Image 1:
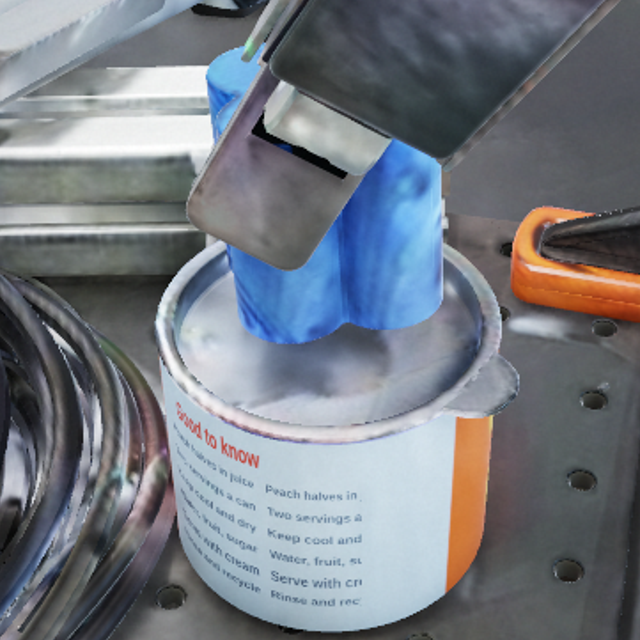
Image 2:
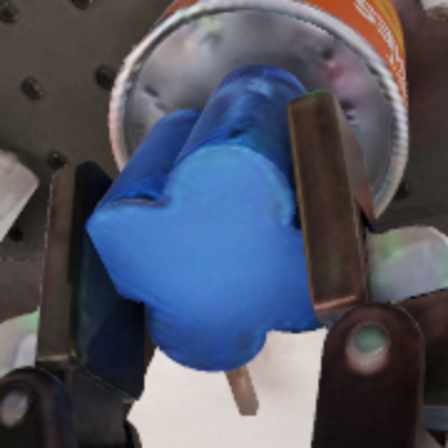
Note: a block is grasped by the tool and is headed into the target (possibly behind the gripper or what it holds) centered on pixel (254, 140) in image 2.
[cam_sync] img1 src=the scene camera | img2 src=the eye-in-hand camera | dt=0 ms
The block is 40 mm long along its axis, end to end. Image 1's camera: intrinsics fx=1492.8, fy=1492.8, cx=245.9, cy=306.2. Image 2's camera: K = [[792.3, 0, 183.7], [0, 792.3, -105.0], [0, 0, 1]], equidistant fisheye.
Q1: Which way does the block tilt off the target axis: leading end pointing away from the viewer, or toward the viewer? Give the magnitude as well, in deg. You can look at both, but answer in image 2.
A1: Away, 5°
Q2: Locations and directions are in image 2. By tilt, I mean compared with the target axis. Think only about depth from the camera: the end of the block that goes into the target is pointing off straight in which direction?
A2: Away from the camera
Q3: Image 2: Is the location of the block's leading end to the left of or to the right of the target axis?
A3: Right
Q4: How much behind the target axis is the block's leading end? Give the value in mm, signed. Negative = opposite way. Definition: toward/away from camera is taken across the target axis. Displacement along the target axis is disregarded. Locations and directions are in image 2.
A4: 1
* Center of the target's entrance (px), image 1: (326, 317)
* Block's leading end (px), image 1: (332, 277)
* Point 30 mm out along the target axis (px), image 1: (327, 186)
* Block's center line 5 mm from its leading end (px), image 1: (331, 254)
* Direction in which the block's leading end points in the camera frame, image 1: [0.09, 0.80, 0.59]
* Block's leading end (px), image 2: (251, 165)
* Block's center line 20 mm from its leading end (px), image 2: (235, 211)
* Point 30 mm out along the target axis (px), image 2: (228, 216)
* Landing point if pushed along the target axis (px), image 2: (258, 143)
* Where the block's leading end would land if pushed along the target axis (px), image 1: (332, 316)
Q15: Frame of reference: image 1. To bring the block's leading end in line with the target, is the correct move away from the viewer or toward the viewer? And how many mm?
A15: 0 mm
